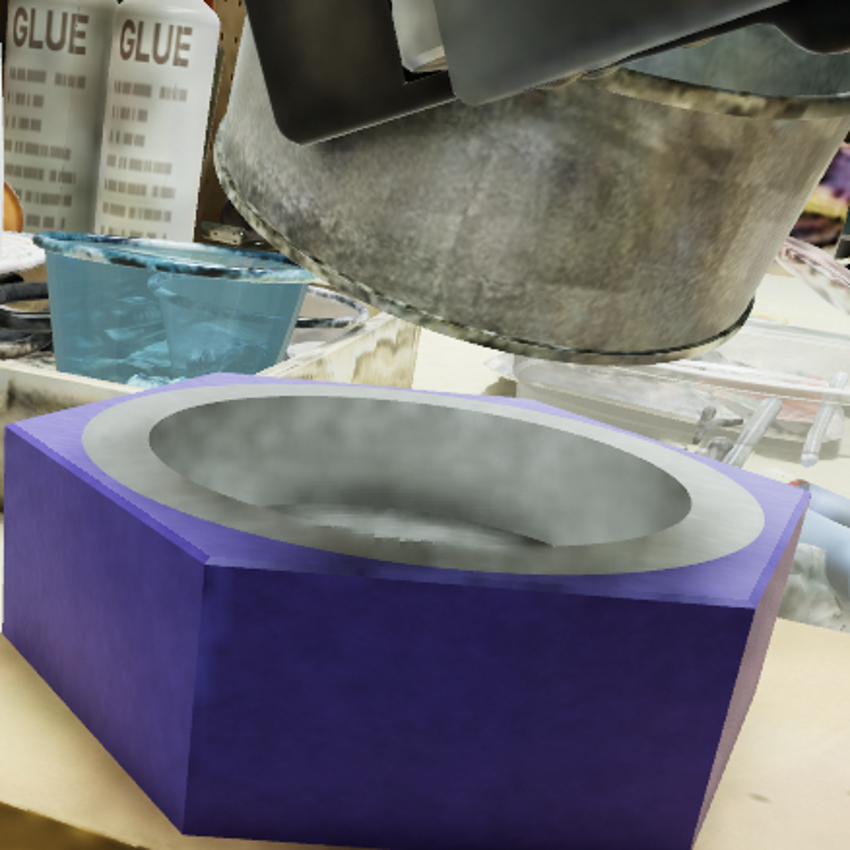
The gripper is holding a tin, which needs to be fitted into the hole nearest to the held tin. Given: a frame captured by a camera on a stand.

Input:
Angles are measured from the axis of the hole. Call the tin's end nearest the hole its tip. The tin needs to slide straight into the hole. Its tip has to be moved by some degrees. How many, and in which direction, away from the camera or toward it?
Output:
20 degrees, toward the camera.
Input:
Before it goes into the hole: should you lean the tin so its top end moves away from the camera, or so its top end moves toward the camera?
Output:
away
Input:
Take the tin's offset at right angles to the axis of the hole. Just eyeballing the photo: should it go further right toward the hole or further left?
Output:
It should go further left.
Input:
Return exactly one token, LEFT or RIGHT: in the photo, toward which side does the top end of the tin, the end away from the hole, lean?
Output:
RIGHT
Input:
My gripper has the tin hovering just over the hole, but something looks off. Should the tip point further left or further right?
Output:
Further right.
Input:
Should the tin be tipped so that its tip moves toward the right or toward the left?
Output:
Its tip should move toward the right.
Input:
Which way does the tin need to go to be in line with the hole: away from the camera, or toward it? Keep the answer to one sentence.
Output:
It needs to go toward the camera.
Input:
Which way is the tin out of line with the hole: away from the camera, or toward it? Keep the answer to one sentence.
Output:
It is out of line away from the camera.
